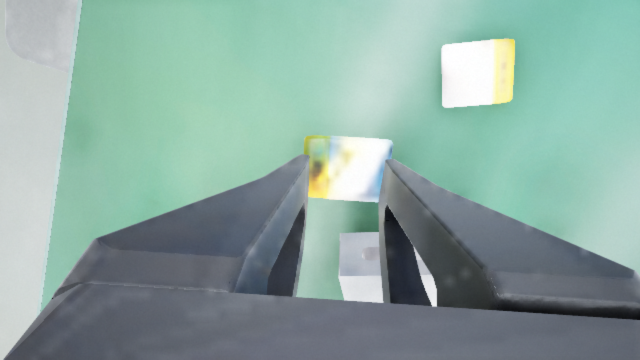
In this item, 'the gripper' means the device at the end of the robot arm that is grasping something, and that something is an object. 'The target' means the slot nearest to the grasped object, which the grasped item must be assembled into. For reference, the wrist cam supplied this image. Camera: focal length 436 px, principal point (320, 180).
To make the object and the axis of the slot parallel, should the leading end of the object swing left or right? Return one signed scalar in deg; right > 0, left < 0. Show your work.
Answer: Leading end at (343, 198)
20 mm back along its center line: (348, 144)
If it were straight, that would be at (335, 154)
The difference has a component of 13.4 px right
At about 3.77 px/mm, that's 13.4 / 3.77 = 3.6 mm
Its rear end leans asin(3.6 / 20) = 10° that way, so its leading end points left
Answer: 10

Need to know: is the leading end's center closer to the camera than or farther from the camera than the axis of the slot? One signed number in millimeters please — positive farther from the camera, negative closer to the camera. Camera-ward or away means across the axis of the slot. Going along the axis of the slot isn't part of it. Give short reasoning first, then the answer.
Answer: Leading end at (343, 198), slot at (398, 252)
Gap along the axis ≈ 33.7 mm
Pushed straight in, it lands at (352, 252)
Its miss has a component of 4.5 px farther from the camera
Scale that way ≈ 2.52 px/mm
Offset = 4.5 / 2.52 = 1.8 mm
Answer: 1.8

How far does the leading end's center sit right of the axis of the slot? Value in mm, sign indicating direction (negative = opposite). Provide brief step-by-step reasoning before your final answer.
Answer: Leading end at (343, 198), slot at (398, 252)
Gap along the axis ≈ 33.7 mm
Pushed straight in, it lands at (352, 252)
Its miss has a component of 45.0 px left
Scale that way ≈ 2.83 px/mm
Offset = 45.0 / 2.83 = 15.9 mm
Answer: -15.9

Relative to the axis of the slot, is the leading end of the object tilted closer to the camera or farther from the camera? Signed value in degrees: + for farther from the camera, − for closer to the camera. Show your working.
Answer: Leading end at (343, 198)
20 mm back along its center line: (348, 144)
If it were straight, that would be at (335, 154)
The difference has a component of 10.9 px farther from the camera
At about 2.82 px/mm, that's 10.9 / 2.82 = 3.9 mm
Its rear end leans asin(3.9 / 20) = 11° that way, so its leading end points closer to the camera
Answer: -11

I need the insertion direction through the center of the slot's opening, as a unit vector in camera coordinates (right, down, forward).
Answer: [0.15, 0.60, 0.78]

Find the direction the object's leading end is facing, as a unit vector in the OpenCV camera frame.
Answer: [-0.03, 0.75, 0.66]

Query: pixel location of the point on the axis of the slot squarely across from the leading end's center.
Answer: (397, 198)

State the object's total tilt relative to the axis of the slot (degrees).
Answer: 15 deg
